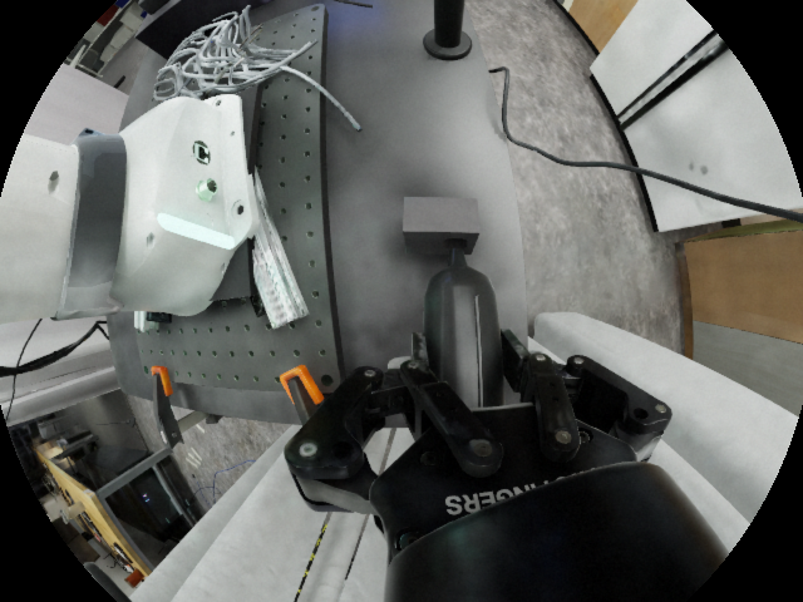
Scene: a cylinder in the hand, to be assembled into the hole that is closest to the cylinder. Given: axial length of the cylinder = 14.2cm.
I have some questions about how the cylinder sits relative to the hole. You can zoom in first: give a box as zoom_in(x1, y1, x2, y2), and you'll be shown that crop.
zoom_in(390, 210, 540, 360)
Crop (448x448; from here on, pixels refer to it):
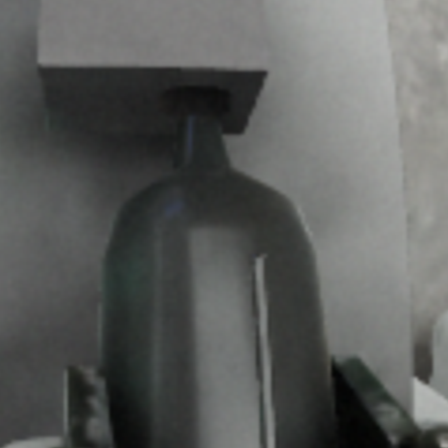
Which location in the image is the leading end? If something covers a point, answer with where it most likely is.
(198, 125)
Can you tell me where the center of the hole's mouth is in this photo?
(196, 102)
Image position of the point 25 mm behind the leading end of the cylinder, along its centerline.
(204, 223)
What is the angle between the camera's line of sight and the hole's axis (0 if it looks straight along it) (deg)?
65
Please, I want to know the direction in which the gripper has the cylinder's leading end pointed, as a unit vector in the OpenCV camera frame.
[0.03, -0.93, 0.37]
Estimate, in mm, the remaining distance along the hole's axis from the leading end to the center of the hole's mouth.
6 mm
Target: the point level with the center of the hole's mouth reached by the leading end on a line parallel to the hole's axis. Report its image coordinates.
(197, 102)
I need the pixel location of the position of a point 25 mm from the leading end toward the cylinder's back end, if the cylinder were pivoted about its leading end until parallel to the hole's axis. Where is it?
(201, 228)
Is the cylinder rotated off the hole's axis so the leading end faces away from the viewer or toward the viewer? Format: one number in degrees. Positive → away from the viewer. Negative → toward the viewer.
8
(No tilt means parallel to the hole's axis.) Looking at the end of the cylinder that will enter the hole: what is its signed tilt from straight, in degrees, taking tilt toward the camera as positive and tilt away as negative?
-8°
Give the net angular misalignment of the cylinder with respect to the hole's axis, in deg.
8
